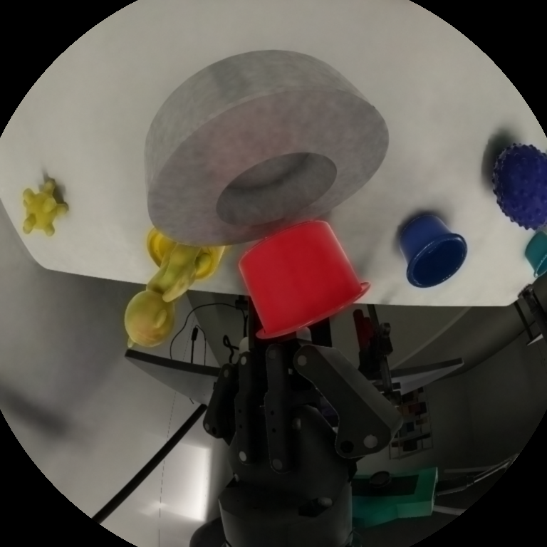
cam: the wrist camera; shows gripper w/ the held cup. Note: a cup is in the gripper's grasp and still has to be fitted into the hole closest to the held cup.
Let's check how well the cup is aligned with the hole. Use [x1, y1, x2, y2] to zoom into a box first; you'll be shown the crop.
[60, 70, 360, 370]
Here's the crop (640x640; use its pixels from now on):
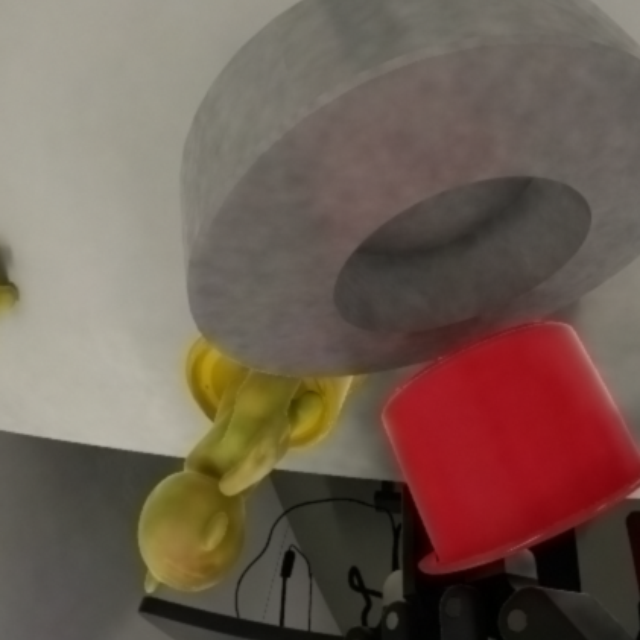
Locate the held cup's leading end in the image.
(475, 369)
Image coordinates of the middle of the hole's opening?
(467, 268)
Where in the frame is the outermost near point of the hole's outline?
(441, 192)
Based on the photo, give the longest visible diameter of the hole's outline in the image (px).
272 px
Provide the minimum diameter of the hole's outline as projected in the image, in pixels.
127 px
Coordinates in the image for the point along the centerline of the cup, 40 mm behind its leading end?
(538, 504)
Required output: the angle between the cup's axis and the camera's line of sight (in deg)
76.9°
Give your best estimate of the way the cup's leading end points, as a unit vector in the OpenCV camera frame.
[-0.41, -0.90, 0.11]
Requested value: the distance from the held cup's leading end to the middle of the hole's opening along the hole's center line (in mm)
15.5 mm
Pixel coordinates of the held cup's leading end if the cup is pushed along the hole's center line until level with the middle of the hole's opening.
(456, 319)
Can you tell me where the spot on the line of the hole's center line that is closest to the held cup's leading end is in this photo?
(492, 329)
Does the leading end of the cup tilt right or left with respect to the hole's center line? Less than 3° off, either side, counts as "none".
left
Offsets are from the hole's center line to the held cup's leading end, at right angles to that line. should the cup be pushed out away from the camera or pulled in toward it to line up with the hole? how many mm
pulled in toward the camera, 27.2 mm
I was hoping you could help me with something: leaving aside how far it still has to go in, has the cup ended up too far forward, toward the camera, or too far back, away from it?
back
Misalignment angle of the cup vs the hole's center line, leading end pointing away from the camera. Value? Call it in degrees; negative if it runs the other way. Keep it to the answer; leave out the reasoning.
-1.4
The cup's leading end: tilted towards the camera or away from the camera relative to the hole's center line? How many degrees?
towards, 1.4°
